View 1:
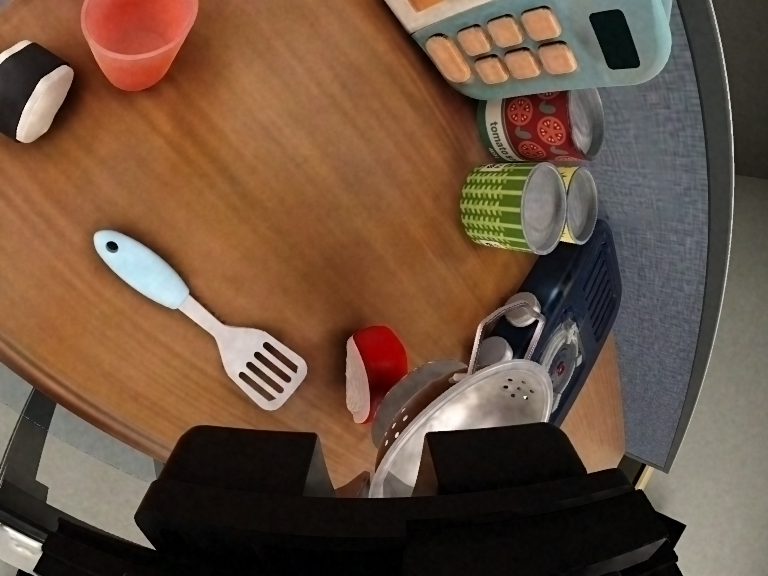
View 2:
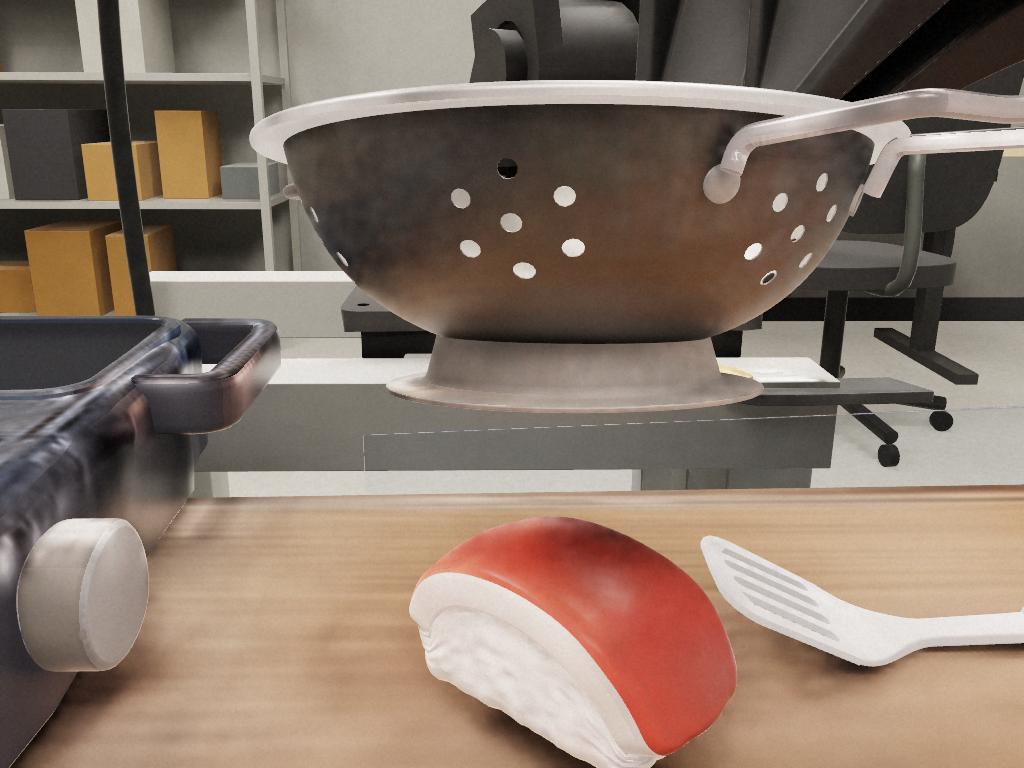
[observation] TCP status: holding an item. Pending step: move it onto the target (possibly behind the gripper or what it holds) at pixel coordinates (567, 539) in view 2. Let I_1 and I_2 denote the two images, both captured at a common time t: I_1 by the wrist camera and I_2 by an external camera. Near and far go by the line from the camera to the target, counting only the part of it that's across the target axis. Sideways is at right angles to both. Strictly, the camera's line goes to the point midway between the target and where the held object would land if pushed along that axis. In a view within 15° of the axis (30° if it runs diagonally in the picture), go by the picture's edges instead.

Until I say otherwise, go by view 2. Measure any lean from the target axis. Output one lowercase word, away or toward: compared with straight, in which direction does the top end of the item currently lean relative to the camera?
away
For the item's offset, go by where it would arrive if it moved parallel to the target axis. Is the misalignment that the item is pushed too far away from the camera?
No
